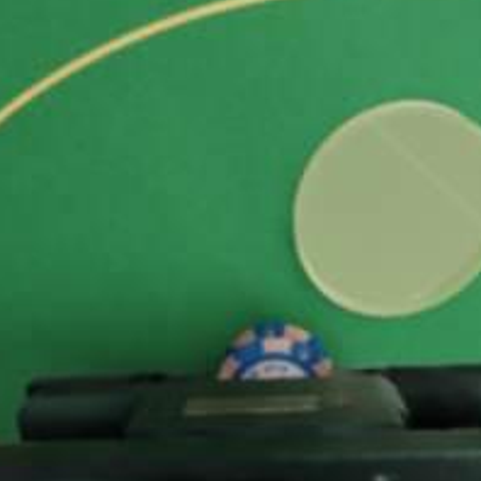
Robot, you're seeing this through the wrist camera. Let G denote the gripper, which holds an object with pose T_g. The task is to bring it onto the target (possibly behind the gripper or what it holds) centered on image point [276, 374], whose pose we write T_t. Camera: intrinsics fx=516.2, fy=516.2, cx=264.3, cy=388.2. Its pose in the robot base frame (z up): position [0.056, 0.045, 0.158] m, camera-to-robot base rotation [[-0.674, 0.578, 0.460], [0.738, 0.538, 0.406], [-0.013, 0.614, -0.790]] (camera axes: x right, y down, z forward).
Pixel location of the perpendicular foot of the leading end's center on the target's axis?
[276, 397]

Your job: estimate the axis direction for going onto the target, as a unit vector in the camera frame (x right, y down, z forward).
[0.01, -0.61, 0.79]

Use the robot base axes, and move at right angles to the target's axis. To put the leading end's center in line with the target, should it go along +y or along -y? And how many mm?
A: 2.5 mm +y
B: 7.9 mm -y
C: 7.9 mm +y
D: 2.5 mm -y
A

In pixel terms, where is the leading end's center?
[275, 389]

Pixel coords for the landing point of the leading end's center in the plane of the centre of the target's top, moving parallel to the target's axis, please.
[275, 367]

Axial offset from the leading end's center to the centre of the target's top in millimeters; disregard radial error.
13.2 mm

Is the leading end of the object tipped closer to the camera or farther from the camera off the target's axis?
Farther

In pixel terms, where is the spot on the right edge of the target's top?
[330, 374]

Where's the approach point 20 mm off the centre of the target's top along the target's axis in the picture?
[276, 410]

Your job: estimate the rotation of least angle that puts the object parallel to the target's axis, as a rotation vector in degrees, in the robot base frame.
[-5, 5, 0]

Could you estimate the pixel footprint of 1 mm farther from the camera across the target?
2.2

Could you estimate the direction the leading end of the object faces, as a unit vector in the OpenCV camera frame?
[0.03, -0.51, 0.86]

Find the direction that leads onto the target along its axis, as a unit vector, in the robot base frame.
[0.00, 0.00, -1.00]
